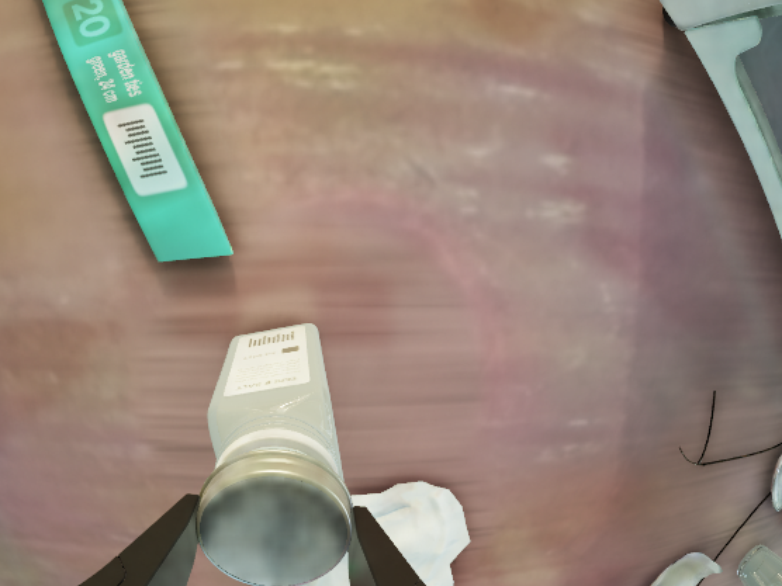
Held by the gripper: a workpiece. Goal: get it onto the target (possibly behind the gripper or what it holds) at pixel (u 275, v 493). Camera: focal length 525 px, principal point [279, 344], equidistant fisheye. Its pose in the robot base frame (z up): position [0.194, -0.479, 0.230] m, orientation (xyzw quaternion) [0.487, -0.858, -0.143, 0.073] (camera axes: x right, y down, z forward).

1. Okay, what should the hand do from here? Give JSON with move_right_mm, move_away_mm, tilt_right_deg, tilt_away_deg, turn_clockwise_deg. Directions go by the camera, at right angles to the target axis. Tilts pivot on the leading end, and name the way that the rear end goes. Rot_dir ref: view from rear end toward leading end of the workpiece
{"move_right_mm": -0.1, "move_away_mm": 0.0, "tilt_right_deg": 2, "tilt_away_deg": -1, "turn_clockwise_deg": 0}
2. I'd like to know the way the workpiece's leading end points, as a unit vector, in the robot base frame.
[0.00, -0.03, -1.00]
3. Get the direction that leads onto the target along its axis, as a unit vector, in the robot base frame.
[0.00, 0.00, -1.00]
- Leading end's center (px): [275, 512]
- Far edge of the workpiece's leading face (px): [273, 568]
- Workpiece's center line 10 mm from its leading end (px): [273, 534]
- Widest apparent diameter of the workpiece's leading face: 155 px
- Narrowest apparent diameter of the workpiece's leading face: 120 px
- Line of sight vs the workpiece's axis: 38°
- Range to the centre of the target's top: 16.2 cm
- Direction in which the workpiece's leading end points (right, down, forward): [0.04, -0.33, 0.94]
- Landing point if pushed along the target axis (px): [275, 493]
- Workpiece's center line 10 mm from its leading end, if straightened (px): [274, 534]
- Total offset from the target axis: 0.0 cm
